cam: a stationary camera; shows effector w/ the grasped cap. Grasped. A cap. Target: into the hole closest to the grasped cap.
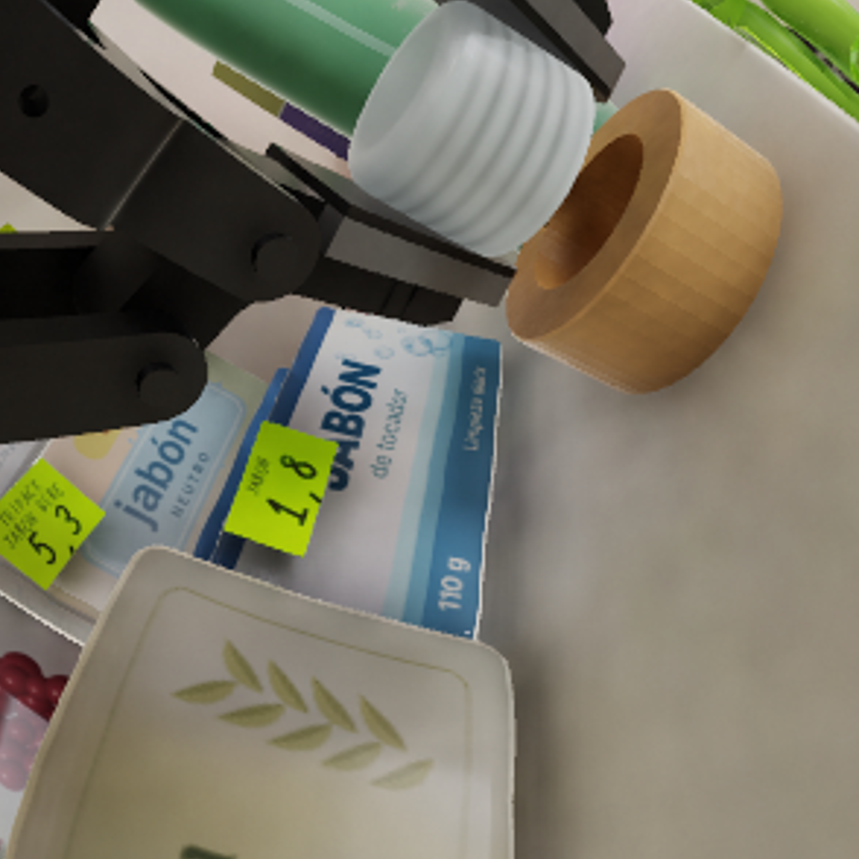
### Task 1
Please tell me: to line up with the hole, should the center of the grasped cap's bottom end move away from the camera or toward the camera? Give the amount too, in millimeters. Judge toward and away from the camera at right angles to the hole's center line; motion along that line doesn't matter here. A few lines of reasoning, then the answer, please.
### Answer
Leading end at (524, 162), hole at (586, 209)
Gap along the axis ≈ 17.0 mm
Pushed straight in, it lands at (615, 219)
Its miss has a component of 29.7 px toward the camera
Scale that way ≈ 2.16 px/mm
Offset = 29.7 / 2.16 = 13.7 mm
=> Away, 13.7 mm
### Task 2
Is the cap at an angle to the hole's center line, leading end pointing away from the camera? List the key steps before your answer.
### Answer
If it were straight, the cap would be seen about 77° from end-on
It's seen about 63° from end-on
Its tail end leans 77 - 63 = 14° toward the camera, so its leading end points away from the camera
=> Yes
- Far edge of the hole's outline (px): (564, 194)
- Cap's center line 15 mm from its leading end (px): (441, 112)
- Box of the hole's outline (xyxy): [535, 134, 643, 288]
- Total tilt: 14°
